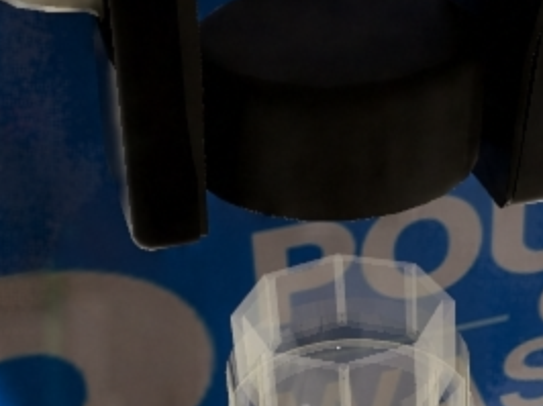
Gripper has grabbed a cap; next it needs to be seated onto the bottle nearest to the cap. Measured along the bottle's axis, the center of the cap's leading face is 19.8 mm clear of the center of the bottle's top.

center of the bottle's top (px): (339,307)
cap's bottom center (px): (328,148)
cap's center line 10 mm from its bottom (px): (331,60)
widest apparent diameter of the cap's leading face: 293 px
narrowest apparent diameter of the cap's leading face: 137 px
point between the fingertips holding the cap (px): (320,190)
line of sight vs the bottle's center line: 57°
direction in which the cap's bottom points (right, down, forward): [0.11, 0.79, 0.60]
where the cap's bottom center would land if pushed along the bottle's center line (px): (337,306)

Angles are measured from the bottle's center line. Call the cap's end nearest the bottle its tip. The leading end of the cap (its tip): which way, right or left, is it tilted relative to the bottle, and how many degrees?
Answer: Left, 4°

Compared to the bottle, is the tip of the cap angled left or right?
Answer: Left.

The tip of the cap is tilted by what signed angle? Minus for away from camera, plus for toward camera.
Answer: -2°

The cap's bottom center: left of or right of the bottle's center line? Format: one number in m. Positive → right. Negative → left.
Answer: -0.0003
